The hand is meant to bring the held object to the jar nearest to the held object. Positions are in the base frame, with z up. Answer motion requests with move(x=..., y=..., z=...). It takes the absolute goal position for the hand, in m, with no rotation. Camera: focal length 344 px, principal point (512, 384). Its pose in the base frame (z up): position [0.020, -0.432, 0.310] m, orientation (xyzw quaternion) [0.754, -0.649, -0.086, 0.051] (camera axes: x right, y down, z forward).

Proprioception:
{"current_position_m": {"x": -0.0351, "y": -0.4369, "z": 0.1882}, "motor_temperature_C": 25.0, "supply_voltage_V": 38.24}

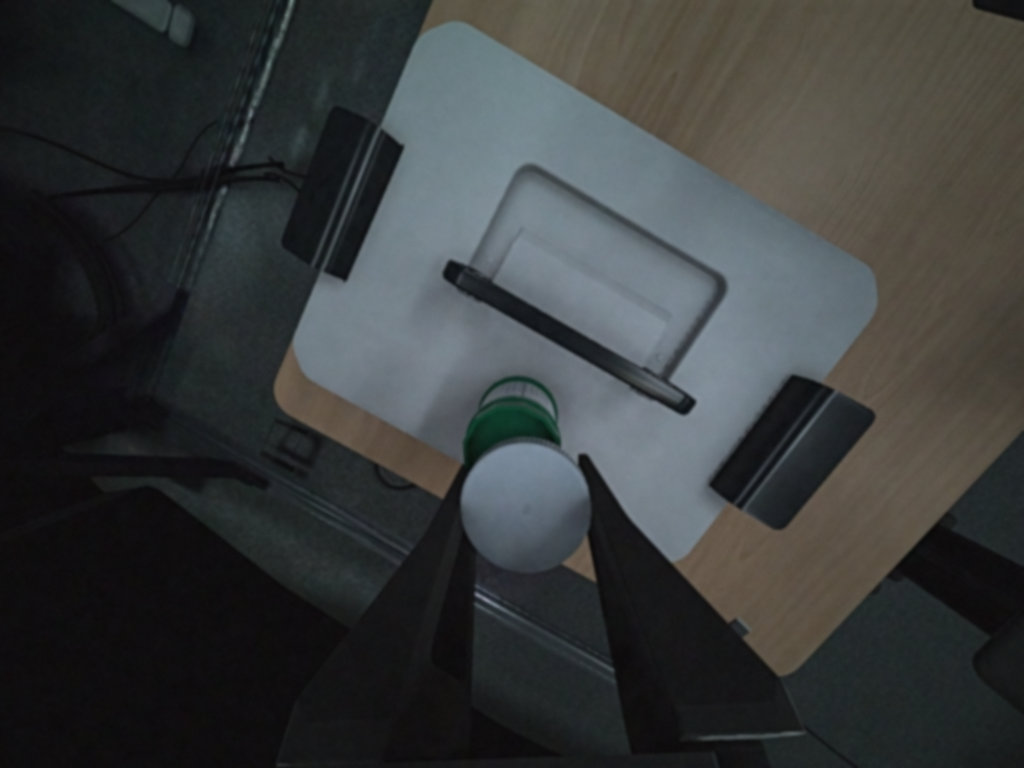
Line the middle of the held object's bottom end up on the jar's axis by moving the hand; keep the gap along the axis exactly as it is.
move(x=-0.0238, y=-0.4298, z=0.1882)
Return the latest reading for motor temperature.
25.0 C
